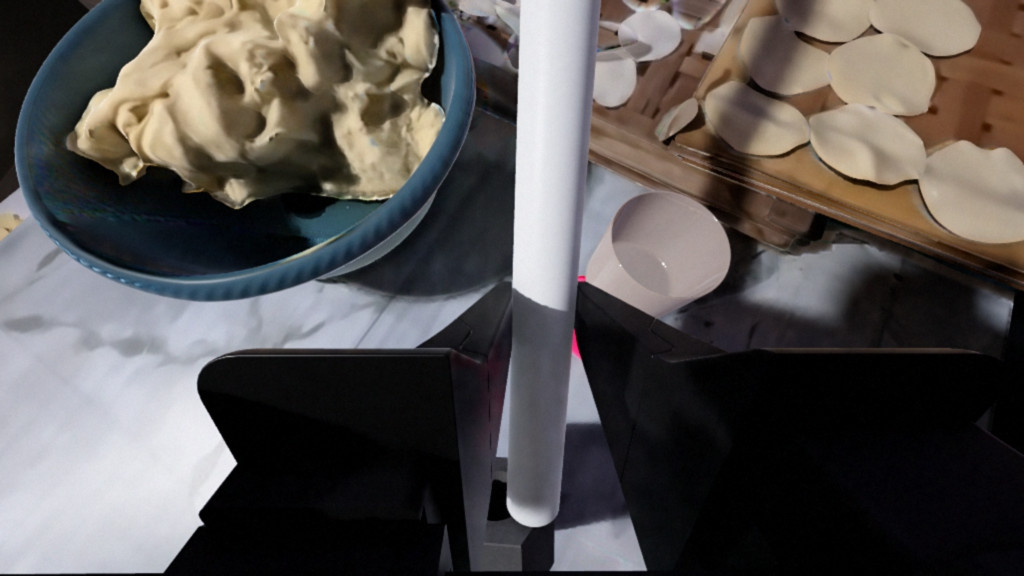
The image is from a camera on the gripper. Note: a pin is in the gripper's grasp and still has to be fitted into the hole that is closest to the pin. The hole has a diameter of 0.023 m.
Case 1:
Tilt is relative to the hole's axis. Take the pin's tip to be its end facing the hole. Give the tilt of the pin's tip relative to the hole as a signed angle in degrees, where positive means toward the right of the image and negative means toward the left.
-3°
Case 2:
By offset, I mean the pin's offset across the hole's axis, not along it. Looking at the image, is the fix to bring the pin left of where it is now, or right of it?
The fix is to bring it left.
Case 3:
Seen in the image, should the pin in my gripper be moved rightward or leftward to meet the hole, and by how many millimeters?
Leftward, 14.0 mm
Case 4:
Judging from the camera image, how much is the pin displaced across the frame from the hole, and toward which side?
14.0 mm toward the right
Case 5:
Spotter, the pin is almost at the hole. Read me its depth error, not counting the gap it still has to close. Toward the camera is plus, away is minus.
+6.1 mm
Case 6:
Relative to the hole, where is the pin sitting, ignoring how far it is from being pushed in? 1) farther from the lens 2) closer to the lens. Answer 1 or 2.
2
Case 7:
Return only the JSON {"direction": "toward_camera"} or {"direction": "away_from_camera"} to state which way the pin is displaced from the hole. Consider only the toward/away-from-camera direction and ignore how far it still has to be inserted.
{"direction": "toward_camera"}
